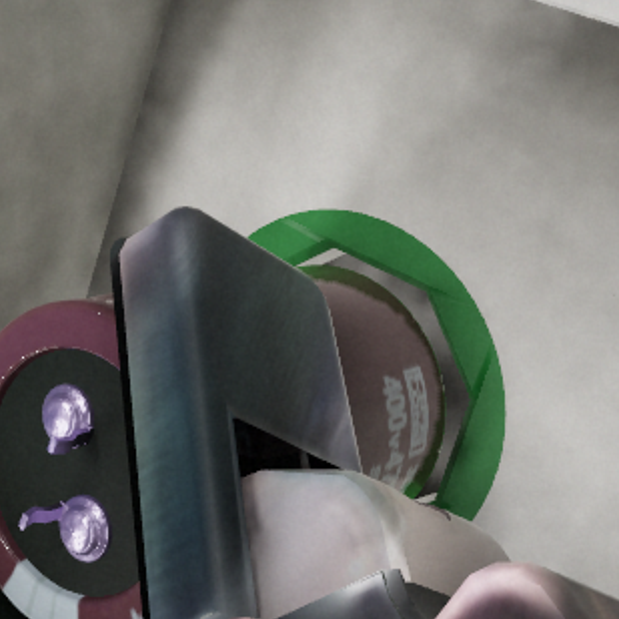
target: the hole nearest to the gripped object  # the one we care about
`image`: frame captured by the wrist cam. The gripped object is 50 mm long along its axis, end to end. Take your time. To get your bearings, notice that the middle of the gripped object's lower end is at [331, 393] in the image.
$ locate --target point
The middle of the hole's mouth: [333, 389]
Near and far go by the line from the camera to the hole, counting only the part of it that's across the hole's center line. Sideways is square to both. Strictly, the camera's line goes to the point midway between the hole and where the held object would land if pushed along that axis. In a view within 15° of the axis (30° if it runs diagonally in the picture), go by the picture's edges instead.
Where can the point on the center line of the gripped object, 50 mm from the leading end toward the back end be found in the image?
[41, 482]
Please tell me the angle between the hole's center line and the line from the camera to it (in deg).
31 deg
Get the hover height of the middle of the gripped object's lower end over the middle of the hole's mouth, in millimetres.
4.9 mm
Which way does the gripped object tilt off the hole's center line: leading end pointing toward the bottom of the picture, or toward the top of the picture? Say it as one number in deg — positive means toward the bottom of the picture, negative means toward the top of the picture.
1
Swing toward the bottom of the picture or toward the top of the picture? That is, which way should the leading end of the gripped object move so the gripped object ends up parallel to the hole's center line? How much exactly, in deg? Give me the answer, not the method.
up, 1 deg
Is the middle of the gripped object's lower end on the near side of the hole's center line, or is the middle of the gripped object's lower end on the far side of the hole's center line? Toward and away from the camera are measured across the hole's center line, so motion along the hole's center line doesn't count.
near side
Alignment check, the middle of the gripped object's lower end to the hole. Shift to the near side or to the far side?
far side
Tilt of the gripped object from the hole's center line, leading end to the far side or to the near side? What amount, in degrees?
0 deg
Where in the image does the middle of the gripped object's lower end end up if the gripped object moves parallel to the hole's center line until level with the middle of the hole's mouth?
[352, 386]
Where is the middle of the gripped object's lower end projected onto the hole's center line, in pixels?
[313, 396]
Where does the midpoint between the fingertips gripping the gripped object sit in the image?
[117, 346]
